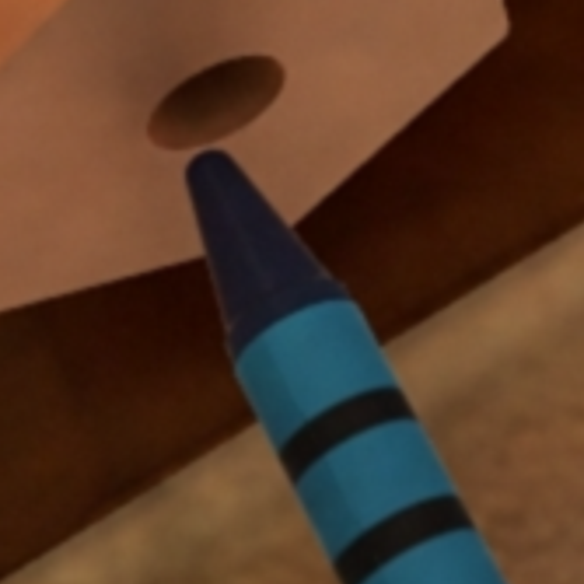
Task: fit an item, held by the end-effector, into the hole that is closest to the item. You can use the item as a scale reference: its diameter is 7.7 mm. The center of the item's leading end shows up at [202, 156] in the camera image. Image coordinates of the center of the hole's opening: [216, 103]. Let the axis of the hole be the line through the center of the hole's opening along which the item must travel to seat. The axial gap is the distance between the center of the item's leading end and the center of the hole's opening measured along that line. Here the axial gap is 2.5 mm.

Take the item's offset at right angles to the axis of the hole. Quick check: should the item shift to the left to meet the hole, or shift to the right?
It should shift to the right.
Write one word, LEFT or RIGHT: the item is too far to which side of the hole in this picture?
LEFT
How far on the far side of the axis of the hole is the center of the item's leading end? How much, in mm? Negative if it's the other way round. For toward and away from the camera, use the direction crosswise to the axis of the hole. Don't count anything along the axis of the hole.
0
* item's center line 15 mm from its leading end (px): [317, 379]
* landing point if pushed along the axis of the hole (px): [184, 122]
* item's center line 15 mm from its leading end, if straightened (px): [317, 377]
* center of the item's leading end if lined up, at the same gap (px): [234, 137]
